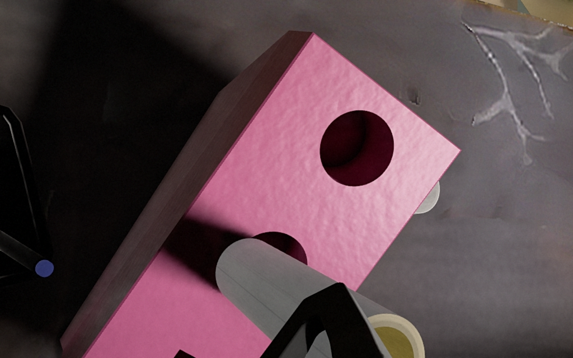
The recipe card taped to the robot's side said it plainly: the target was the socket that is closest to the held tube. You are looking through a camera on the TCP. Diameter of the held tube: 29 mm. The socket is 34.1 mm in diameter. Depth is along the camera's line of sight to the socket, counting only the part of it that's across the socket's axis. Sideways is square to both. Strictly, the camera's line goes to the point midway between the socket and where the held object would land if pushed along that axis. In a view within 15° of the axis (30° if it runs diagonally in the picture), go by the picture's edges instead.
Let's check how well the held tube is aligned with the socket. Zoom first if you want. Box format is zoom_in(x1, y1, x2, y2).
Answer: zoom_in(150, 168, 340, 358)
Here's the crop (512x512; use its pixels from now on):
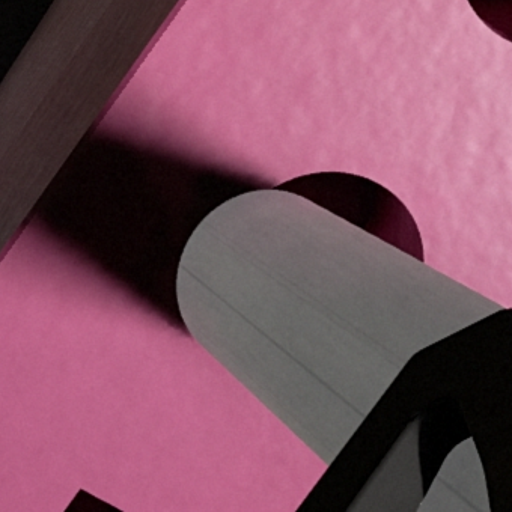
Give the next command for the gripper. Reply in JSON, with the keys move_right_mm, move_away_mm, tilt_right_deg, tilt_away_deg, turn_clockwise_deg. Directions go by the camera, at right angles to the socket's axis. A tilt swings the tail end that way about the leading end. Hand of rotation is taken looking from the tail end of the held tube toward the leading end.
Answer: {"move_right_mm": 9.7, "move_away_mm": 4.7, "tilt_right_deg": -13, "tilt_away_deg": 4, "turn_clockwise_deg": 0}
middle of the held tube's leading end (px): [263, 278]
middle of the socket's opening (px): [324, 268]
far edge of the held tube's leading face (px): [297, 354]
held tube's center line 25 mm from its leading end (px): [317, 317]
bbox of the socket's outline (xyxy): [222, 171, 423, 363]
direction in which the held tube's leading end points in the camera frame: [-0.38, -0.09, 0.92]
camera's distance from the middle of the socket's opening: 27.2 cm
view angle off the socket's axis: 25°
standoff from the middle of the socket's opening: 4.0 mm
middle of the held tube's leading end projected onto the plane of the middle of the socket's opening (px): [259, 268]
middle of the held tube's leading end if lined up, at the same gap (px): [328, 278]
